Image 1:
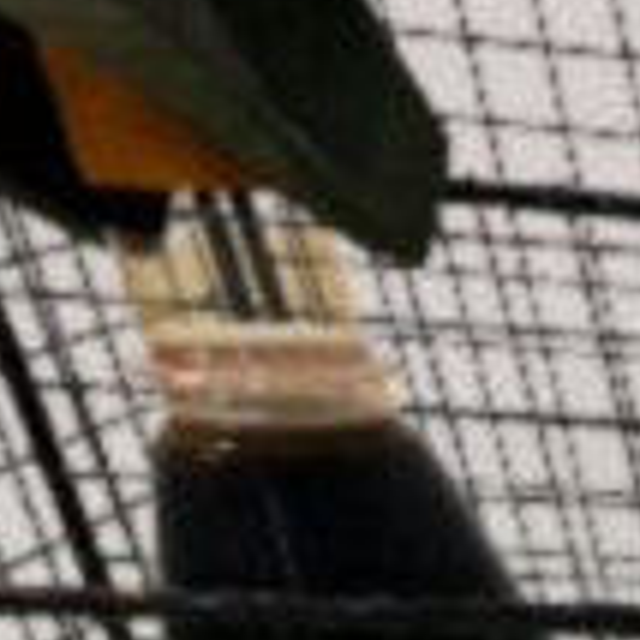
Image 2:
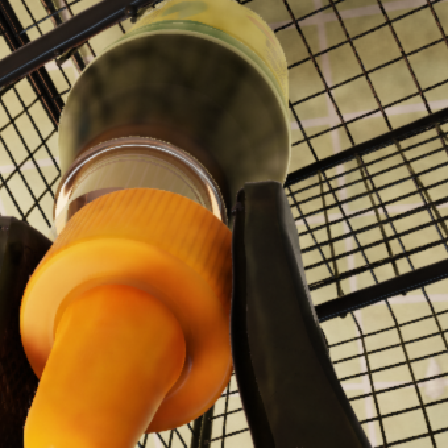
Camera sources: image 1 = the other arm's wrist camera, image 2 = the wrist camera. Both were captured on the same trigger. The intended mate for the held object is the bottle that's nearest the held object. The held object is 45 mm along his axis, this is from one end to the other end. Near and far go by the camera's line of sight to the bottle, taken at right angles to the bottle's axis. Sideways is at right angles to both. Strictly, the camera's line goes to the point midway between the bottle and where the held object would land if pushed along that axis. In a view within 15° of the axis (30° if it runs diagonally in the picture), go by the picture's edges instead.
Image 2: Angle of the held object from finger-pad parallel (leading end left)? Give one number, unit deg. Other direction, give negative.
0
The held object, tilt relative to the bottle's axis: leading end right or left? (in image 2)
Right
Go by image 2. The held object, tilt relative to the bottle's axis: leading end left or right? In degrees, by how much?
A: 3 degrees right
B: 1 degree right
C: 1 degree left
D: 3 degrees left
A
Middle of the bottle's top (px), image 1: (258,339)
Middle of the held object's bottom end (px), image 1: (230,181)
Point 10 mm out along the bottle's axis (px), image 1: (230,258)
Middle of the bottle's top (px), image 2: (134,228)
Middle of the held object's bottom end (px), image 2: (149,283)
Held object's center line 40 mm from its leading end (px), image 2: (75,440)
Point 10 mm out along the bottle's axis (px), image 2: (125,251)
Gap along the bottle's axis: 19.9 mm
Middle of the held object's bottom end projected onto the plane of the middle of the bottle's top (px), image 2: (166,233)
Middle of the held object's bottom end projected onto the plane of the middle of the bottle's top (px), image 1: (286,345)
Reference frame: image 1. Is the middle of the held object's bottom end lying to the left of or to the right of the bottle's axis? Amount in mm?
Right, 3.0 mm
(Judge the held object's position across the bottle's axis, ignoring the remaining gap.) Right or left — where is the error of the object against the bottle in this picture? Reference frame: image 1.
Right
